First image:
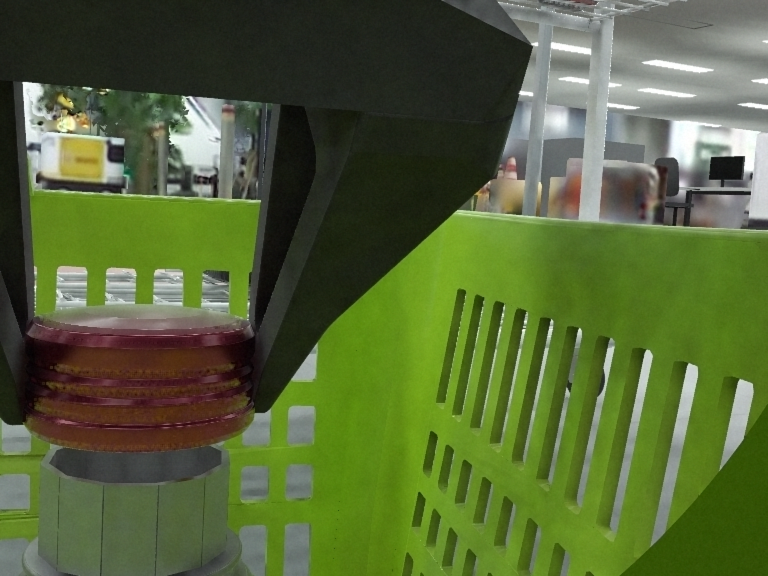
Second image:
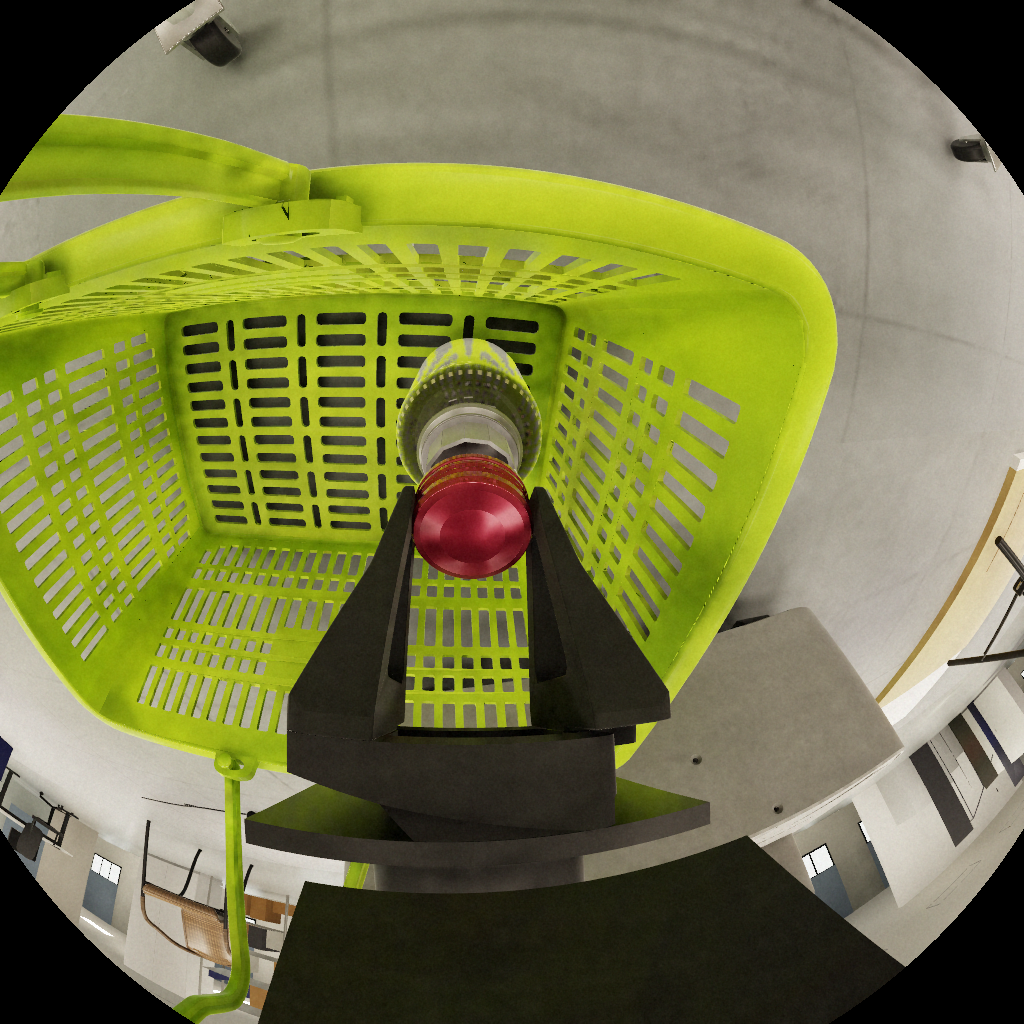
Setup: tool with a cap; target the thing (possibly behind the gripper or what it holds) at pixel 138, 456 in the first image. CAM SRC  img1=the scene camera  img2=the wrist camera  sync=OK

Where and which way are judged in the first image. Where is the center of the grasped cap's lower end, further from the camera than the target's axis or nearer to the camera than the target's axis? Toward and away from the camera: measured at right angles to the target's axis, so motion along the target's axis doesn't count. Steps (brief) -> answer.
The first image: leading end at [141, 424], target at [138, 456]
The second image: leading end at [471, 503], target at [470, 481]
Let g be the gap along the axis, d the offset away from the first image's camera, and s the offset to the right in the first image
s ≈ 0.3 mm
In the first image it looks 5.6 mm out along the axis: 0.96 g + 0.28 d = 5.6
In the second image it looks 7.4 mm out along the axis: 0.47 g - 0.88 d + 0.09 s = 7.4
Solving: g = 7.2 mm, d = -4.6 mm
=> nearer

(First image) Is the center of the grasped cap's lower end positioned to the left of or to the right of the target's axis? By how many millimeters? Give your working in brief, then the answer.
Leading end at [141, 424], target at [138, 456]
Gap along the axis ≈ 7.1 mm
Pushed straight on, it lands at [139, 464]
Its miss has a component of 1.7 px to the right
Scale that way ≈ 5.8 px/mm
Offset = 1.7 / 5.8 = 0.3 mm
=> right, 0.3 mm
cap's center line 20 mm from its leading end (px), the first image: [145, 311]
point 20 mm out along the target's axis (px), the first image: [142, 347]
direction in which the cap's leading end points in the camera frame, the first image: [-0.06, 0.99, 0.10]
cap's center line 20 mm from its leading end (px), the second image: [472, 537]
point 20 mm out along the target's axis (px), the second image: [472, 511]
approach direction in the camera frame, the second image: [-0.11, -0.53, 0.84]
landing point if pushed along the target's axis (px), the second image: [470, 492]
